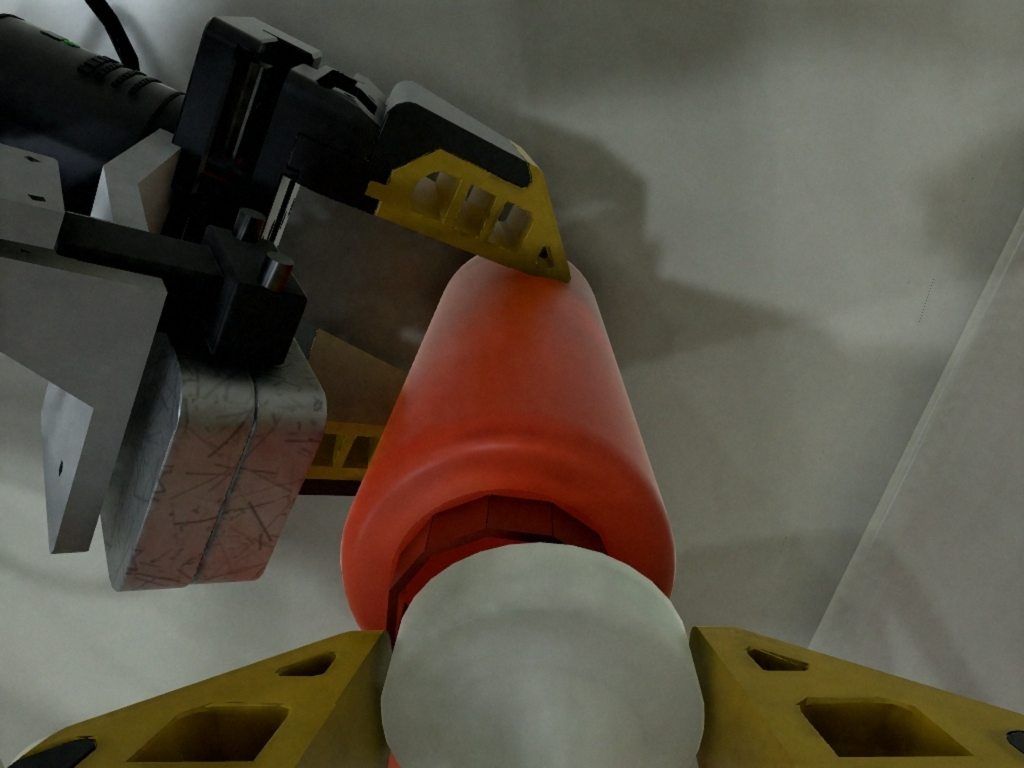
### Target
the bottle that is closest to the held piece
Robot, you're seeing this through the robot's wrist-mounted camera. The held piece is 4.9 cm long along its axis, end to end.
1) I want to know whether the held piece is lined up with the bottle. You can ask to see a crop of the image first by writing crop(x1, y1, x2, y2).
crop(330, 248, 850, 768)
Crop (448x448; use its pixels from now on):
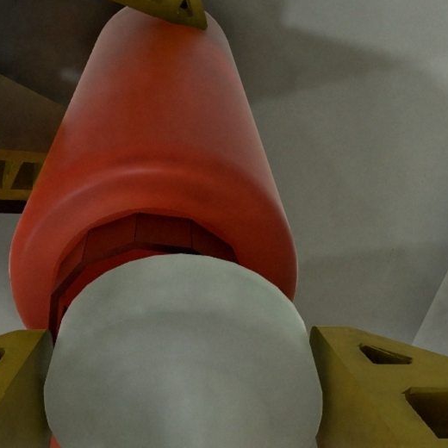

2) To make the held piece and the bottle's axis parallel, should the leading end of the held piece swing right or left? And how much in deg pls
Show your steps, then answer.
Leading end at (182, 352)
10 mm back along its center line: (181, 404)
If it were straight, that would be at (183, 403)
The difference has a component of 2.0 px left
At about 6.85 px/mm, that's 2.0 / 6.85 = 0.3 mm
Its rear end leans asin(0.3 / 10) = 2° that way, so its leading end points right
=> 2 degrees left

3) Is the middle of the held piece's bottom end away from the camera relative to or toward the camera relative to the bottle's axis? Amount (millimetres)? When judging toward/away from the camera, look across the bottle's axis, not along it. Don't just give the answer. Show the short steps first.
Leading end at (182, 352), bottle at (150, 330)
Gap along the axis ≈ 3.3 mm
Pushed straight on, it lands at (181, 337)
Its miss has a component of 7.0 px away from the camera
Scale that way ≈ 4.73 px/mm
Offset = 7.0 / 4.73 = 1.5 mm
=> 1.5 mm away

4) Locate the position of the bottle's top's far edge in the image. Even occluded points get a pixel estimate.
(151, 407)

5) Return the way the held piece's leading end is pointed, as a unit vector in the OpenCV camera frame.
[0.05, -0.39, 0.92]

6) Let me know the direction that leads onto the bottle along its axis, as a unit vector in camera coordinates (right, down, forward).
[0.02, -0.38, 0.92]
